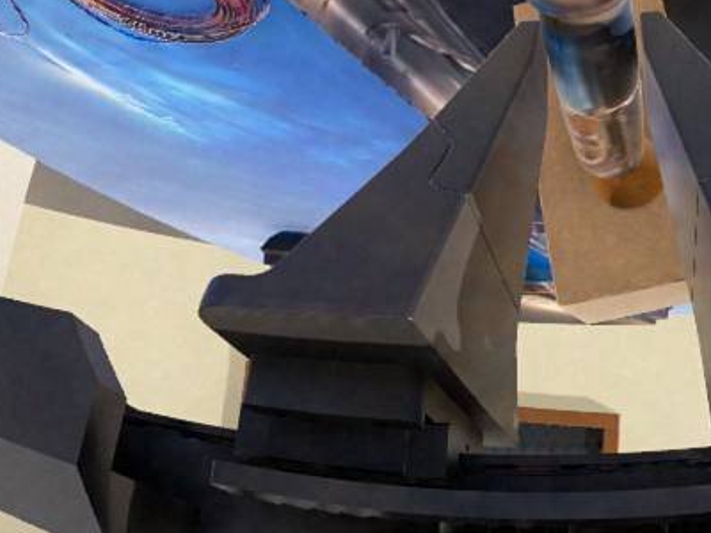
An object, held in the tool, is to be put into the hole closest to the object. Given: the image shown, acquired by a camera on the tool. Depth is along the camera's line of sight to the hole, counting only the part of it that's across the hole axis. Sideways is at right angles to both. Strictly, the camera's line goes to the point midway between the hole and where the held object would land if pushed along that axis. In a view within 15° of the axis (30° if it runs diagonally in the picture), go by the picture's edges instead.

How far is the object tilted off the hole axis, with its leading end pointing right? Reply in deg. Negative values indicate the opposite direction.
-5.8
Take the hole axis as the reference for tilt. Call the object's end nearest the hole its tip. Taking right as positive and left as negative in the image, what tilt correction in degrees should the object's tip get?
5.8°
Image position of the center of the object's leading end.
(610, 149)
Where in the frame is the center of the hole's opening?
(628, 171)
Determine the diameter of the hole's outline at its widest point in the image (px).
79
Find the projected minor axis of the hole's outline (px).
73
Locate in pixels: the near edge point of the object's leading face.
(624, 178)
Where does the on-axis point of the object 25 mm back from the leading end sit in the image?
(602, 107)
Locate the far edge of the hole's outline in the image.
(613, 139)
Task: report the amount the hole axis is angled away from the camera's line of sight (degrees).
20.2
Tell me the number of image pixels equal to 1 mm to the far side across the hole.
3.4
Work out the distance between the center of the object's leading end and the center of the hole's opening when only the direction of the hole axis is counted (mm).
19.1
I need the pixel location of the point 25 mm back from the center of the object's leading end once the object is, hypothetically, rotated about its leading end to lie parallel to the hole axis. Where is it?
(591, 110)
